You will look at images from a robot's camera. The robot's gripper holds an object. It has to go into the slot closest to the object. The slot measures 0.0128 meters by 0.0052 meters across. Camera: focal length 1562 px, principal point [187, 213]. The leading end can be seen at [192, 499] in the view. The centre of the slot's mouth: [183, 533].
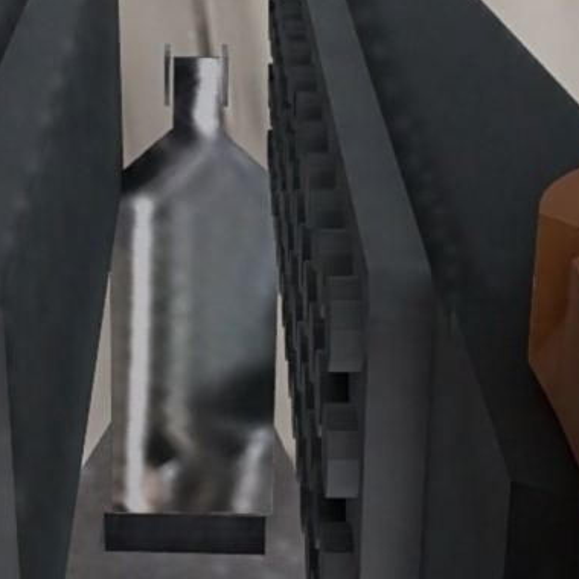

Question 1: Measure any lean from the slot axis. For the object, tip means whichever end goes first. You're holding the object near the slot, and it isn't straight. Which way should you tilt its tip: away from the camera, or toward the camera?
away

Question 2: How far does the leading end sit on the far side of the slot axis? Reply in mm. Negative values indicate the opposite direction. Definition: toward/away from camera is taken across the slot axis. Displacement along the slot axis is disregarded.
0

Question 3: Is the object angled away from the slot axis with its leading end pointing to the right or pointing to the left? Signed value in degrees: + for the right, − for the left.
-1

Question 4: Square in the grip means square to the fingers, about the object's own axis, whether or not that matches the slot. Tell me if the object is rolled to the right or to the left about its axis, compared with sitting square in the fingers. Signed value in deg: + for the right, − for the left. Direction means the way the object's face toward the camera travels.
1

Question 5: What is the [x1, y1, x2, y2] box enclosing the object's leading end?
[111, 484, 272, 514]

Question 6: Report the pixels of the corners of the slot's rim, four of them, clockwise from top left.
[103, 512], [265, 516], [265, 555], [97, 551]

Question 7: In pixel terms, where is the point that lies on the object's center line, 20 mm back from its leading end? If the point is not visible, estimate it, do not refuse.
[194, 253]

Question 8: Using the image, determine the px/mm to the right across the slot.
13.0

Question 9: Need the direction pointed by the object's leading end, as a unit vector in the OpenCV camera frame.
[-0.01, 0.95, 0.31]

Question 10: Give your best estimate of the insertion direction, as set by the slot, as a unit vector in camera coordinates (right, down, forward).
[0.00, 0.92, 0.38]

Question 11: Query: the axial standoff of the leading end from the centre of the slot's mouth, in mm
3

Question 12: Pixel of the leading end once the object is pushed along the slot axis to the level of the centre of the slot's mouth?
[192, 530]
